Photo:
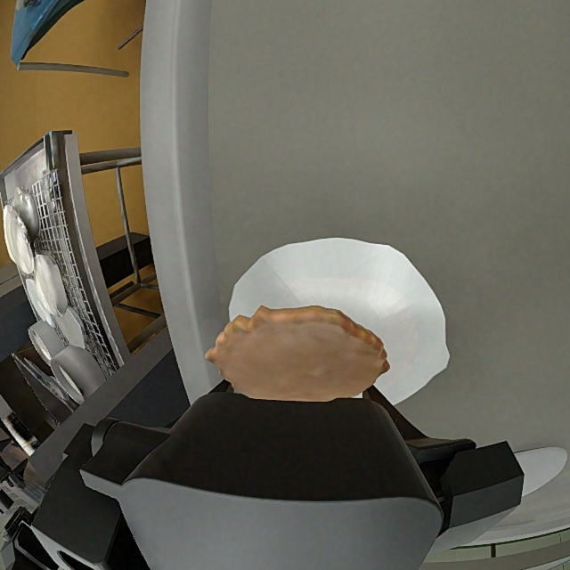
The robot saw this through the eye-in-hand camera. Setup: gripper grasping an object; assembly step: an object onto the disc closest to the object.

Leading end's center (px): (298, 362)
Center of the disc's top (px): (335, 348)
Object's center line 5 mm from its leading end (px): (297, 370)
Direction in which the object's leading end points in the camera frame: [0.07, -0.67, 0.74]
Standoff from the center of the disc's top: 20.9 mm
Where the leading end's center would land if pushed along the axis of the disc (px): (307, 340)
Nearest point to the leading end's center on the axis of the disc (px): (328, 371)

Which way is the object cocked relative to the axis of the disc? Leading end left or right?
Left

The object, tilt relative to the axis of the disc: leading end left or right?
Left

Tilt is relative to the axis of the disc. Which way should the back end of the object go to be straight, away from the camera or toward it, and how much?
Toward the camera, 14 degrees.

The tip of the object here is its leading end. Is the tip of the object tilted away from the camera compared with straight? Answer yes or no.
no
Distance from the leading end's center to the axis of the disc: 17.0 mm
